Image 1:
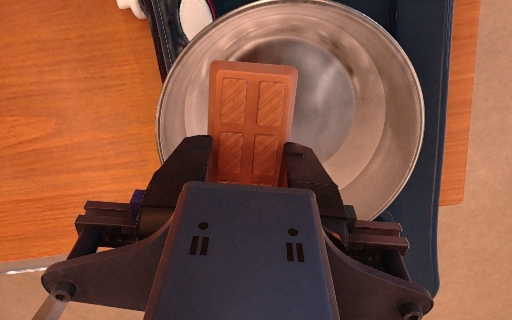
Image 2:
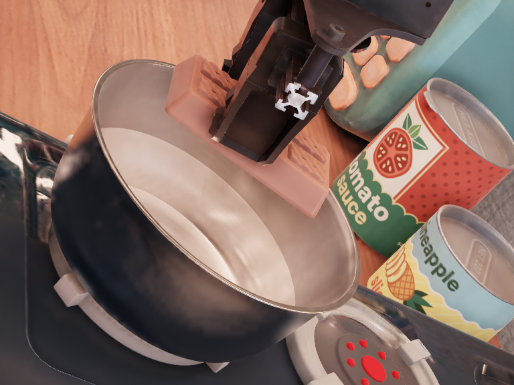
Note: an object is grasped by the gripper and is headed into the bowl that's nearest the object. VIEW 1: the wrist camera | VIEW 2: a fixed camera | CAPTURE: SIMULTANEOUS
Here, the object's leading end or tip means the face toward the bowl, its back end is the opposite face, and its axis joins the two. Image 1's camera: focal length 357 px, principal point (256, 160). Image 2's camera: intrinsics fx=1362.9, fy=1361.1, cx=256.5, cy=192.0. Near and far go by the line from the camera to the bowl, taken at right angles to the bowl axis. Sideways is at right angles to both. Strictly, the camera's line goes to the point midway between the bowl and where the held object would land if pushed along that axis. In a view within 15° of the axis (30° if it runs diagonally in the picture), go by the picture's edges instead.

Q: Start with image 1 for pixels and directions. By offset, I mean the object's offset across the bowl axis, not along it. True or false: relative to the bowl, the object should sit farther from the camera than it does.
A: True
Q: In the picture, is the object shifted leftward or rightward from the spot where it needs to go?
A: It's shifted leftward.
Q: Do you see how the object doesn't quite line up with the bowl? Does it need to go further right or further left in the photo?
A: It needs to go further right.
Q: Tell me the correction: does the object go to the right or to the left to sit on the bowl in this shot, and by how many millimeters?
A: To the right, 18 millimeters
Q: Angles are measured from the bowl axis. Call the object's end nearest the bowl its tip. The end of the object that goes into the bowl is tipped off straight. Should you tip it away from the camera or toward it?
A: toward
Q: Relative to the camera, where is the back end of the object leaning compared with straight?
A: Toward the camera
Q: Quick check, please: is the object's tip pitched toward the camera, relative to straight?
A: No
